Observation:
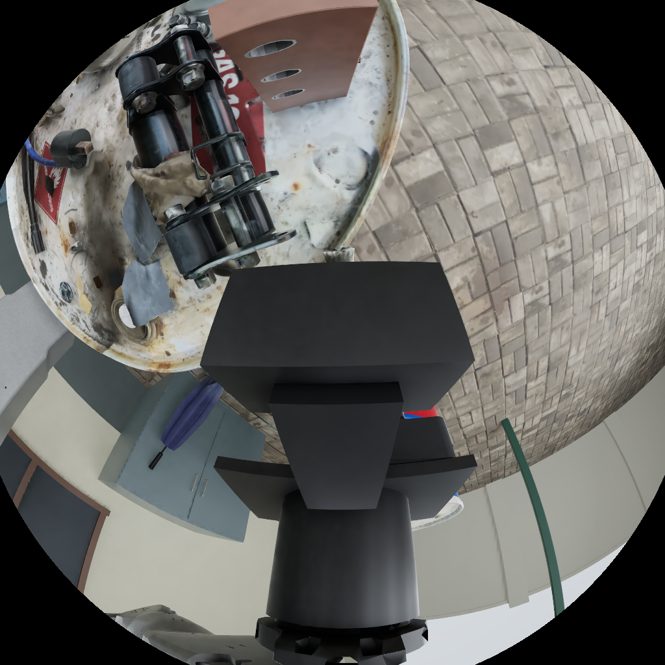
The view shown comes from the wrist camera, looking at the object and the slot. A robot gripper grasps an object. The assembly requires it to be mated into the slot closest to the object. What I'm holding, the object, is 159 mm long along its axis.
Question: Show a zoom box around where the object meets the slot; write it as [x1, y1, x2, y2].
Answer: [180, 0, 460, 280]
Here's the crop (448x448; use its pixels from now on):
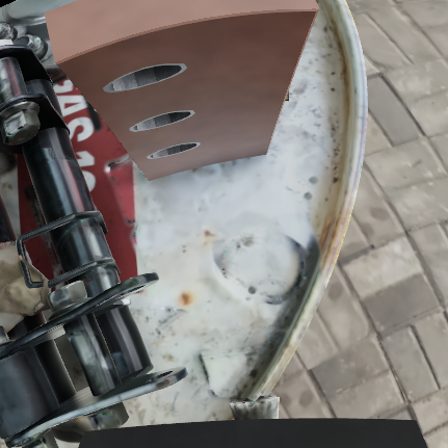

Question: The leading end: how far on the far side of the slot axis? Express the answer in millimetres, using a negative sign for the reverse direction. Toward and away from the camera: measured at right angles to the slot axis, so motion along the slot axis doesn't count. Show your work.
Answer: Leading end at (254, 397), slot at (162, 120)
Gap along the axis ≈ 101.6 mm
Pushed straight in, it lands at (178, 107)
Its miss has a component of 8.9 px nearer to the camera
Scale that way ≈ 1.26 px/mm
Offset = 8.9 / 1.26 = 7.1 mm
Final answer: -7.1

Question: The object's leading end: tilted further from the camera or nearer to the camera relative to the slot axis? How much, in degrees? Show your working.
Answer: Leading end at (254, 397)
10 mm back along its center line: (256, 425)
If it were straight, that would be at (261, 425)
The difference has a component of 0.5 px further from the camera
At about 0.97 px/mm, that's 0.5 / 0.97 = 0.5 mm
Its tail end leans asin(0.5 / 10) = 3° that way, so its leading end points nearer to the camera
Final answer: 3 degrees nearer

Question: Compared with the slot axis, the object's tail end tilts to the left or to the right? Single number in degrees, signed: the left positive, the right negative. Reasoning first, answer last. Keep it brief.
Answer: Leading end at (254, 397)
10 mm back along its center line: (256, 425)
If it were straight, that would be at (261, 425)
The difference has a component of 4.9 px to the left
At about 3.0 px/mm, that's 4.9 / 3.0 = 1.6 mm
Its tail end leans asin(1.6 / 10) = 9° that way, so its leading end points to the right
Final answer: 9
